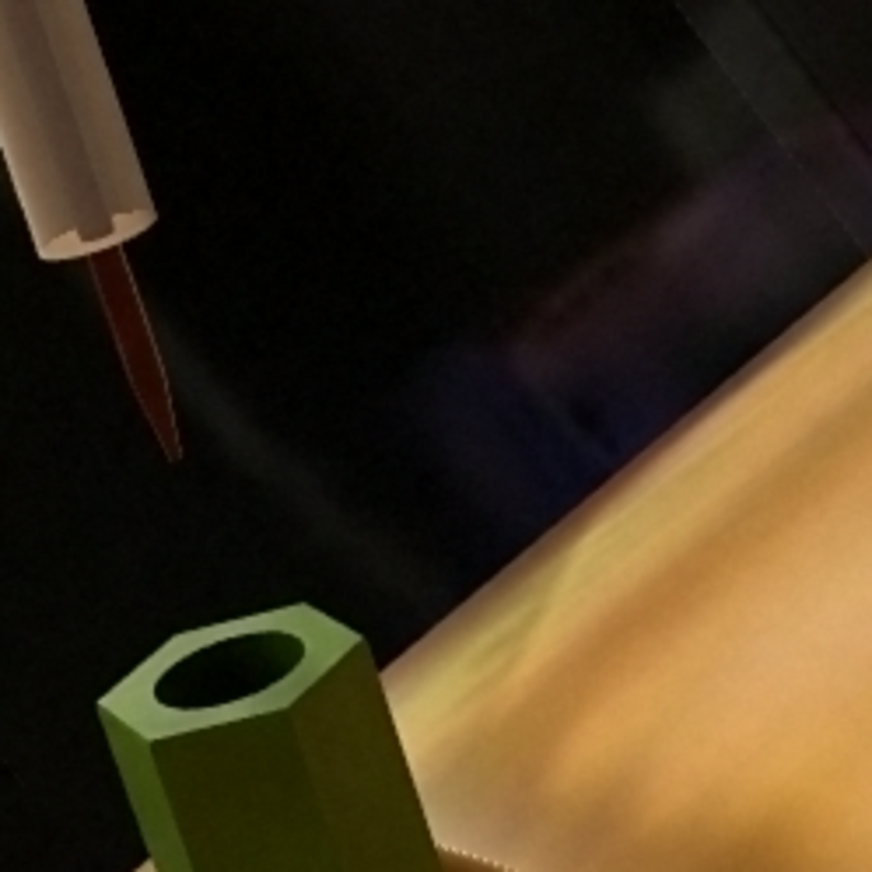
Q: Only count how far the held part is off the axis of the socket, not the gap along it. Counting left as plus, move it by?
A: 1.2 mm
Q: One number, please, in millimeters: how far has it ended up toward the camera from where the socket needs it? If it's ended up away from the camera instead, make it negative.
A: -3.2 mm
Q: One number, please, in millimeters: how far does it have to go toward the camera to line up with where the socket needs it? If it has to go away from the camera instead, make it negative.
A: +3.2 mm
